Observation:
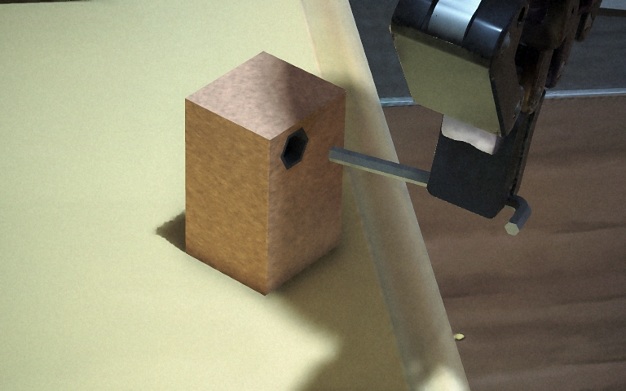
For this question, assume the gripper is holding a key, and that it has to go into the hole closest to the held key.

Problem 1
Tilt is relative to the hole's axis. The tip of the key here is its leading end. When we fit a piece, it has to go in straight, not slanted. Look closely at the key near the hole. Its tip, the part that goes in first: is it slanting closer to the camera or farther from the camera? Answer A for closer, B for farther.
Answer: A

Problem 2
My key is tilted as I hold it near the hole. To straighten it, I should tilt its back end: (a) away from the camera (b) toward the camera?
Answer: b
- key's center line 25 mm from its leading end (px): [411, 175]
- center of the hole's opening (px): [294, 148]

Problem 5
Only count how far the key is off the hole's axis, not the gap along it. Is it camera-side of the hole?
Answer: Yes.

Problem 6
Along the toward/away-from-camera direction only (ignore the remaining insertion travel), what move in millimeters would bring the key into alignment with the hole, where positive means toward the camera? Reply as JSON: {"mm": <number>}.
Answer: {"mm": -2.6}
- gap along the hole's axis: 13.3 mm

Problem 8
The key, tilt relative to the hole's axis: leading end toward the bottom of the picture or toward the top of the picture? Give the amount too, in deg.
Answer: 10.3° down

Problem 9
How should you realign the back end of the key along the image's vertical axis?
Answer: Tilt it down
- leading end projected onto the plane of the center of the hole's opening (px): [295, 135]
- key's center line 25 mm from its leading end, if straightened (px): [400, 187]
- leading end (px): [331, 153]
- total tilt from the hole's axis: 14.2°
